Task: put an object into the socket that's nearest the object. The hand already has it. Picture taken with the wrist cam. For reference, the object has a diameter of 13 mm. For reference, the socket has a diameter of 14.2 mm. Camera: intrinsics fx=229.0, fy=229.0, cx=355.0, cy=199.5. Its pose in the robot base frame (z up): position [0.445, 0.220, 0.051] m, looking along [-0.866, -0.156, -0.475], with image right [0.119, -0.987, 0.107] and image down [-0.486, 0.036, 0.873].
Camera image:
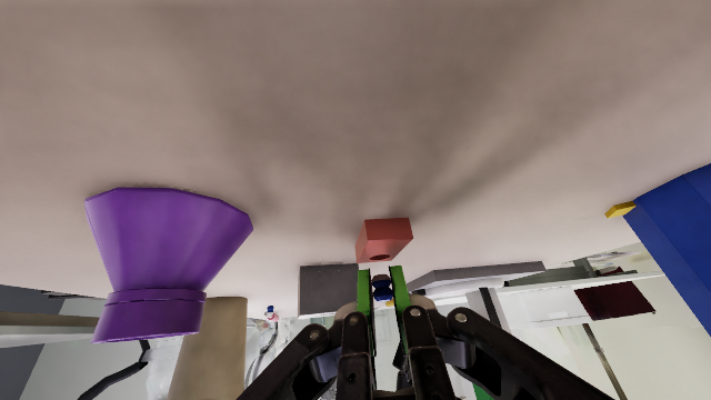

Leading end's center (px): [380, 275]
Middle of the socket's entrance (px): [379, 257]
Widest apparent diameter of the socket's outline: 21 px
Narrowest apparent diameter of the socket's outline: 5 px
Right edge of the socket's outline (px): [390, 256]
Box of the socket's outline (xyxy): [369, 254, 390, 260]
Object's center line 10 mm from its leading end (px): [382, 290]
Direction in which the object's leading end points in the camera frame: [-0.11, -0.87, 0.48]
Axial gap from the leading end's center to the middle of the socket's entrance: 10.7 mm
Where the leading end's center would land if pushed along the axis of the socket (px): [377, 259]
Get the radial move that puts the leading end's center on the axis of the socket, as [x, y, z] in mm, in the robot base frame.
[6.3, 0.0, 0.0]
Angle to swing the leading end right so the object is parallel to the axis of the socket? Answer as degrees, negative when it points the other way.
0.1
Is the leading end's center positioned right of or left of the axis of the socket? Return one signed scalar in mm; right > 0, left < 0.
-1.5
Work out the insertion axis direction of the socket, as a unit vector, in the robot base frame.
[0.00, 0.00, -1.00]
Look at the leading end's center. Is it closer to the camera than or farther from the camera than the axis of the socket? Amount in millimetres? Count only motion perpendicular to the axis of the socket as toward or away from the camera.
Unclear from this view: probably between 1.0 mm closer and 12.0 mm farther. I'd look again from closer, or from another side.
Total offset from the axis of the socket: 6.3 mm
